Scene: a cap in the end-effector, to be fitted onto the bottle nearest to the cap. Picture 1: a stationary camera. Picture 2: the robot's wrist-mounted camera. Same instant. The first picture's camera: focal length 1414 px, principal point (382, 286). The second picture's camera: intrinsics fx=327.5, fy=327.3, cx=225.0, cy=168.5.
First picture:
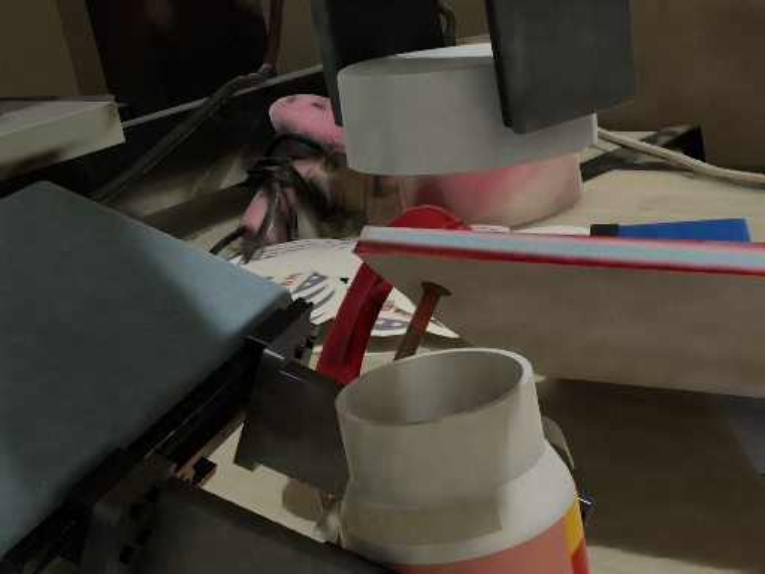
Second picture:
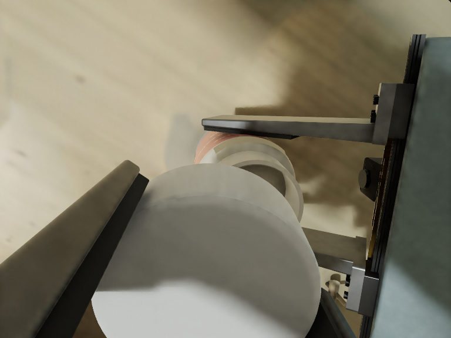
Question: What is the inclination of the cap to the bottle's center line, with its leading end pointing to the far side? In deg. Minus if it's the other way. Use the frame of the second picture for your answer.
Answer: -2
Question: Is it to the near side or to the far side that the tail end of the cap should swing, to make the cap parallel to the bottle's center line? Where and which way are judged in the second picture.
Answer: near side
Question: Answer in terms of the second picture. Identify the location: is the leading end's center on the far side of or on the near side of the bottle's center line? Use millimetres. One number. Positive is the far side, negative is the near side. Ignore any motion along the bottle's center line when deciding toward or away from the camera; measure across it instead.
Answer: -16
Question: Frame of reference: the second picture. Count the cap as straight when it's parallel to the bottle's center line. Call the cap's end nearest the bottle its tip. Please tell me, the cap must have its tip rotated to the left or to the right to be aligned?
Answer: To the left.
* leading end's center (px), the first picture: (472, 150)
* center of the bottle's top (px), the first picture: (432, 383)
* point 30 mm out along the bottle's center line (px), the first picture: (407, 261)
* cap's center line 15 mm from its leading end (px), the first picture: (464, 78)
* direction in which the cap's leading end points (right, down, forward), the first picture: [0.11, 0.96, 0.24]
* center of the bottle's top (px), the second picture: (254, 209)
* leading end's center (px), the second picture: (209, 251)
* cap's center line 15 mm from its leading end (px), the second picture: (207, 287)
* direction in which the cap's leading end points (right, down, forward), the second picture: [-0.02, -0.32, 0.95]
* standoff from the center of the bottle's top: 55 mm
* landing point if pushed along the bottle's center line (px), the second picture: (204, 188)
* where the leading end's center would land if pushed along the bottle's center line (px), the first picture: (518, 394)
